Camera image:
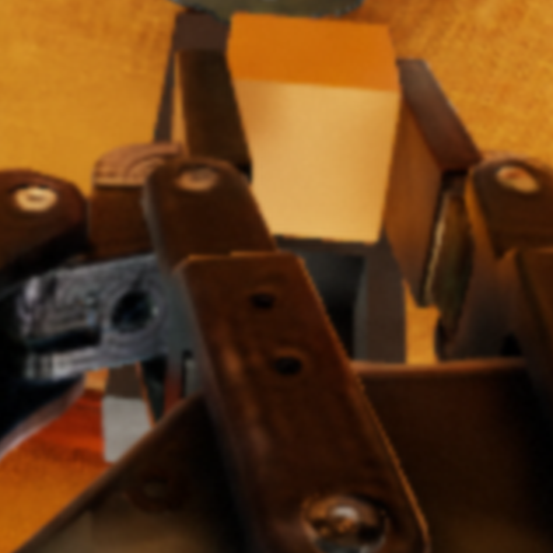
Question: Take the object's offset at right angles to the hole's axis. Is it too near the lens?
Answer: No
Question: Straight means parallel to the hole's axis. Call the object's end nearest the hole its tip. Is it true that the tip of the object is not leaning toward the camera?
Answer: No
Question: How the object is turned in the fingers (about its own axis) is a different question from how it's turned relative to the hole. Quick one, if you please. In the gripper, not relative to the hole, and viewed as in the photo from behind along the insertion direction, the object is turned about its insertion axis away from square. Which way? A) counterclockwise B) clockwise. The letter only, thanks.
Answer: B
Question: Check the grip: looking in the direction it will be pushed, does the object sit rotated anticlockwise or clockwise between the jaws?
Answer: It sits rotated clockwise between the jaws.
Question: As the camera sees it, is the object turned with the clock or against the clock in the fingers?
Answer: with
